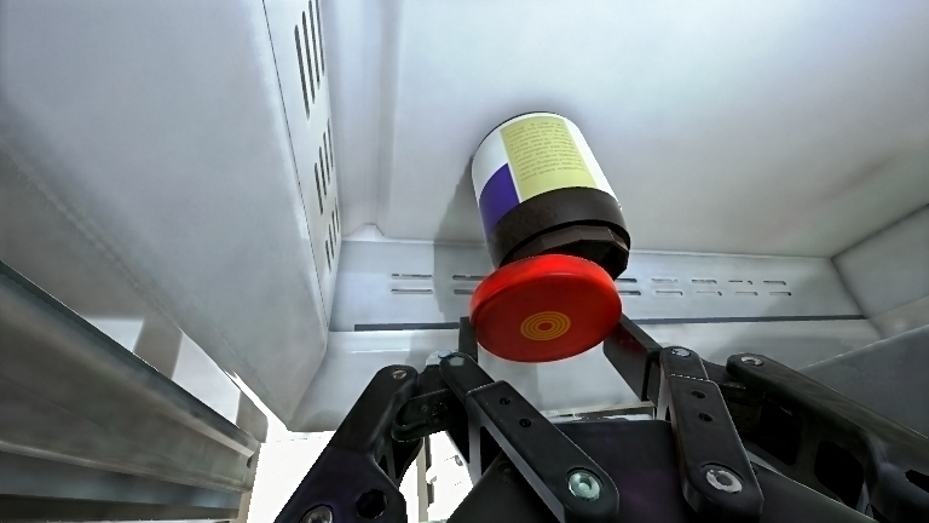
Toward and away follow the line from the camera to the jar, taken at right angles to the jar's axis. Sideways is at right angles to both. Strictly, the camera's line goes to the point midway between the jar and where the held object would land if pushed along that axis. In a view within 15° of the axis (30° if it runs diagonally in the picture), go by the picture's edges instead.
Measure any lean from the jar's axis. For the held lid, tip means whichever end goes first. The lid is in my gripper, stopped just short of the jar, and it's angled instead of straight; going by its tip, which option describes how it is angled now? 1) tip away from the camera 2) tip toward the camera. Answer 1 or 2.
1
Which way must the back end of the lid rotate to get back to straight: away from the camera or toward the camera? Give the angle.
Away from the camera, 12°
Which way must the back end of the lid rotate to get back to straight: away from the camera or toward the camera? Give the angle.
Away from the camera, 12°
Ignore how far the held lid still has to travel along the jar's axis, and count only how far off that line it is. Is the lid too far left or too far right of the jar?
left
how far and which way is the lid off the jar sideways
15.3 mm left
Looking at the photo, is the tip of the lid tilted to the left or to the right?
To the right.
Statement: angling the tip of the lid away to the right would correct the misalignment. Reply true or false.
false
